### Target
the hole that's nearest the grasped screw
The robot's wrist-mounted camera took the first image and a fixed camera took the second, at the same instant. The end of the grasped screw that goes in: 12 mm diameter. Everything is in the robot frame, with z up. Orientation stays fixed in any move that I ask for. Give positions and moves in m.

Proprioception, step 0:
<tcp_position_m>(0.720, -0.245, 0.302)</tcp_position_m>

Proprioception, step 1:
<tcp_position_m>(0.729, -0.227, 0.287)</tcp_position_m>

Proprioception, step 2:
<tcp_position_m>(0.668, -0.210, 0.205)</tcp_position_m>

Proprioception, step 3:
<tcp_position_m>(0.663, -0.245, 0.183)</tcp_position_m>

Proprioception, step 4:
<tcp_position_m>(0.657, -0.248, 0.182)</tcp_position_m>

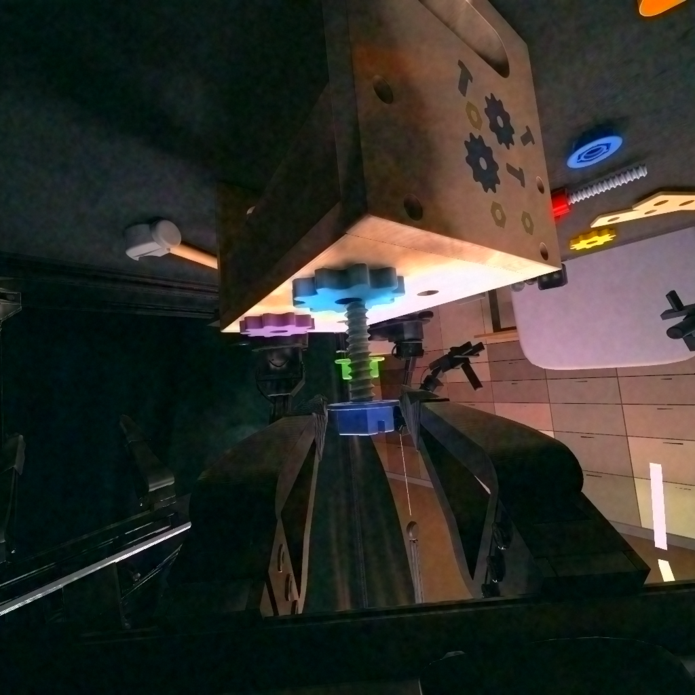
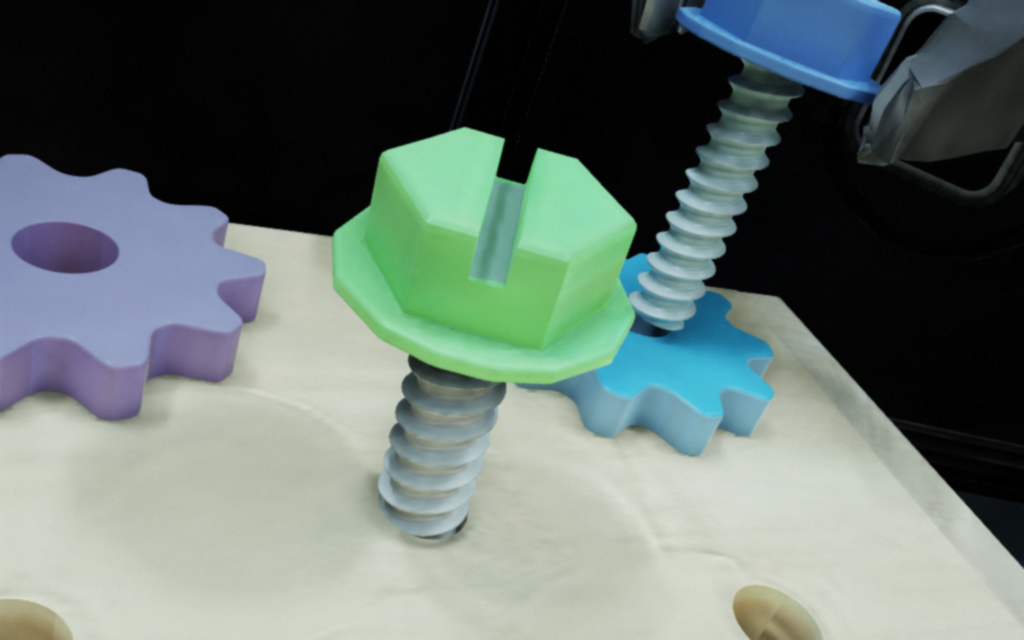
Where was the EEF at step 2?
(0.668, -0.210, 0.205)
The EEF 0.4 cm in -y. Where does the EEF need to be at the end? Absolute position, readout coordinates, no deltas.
(0.657, -0.252, 0.182)
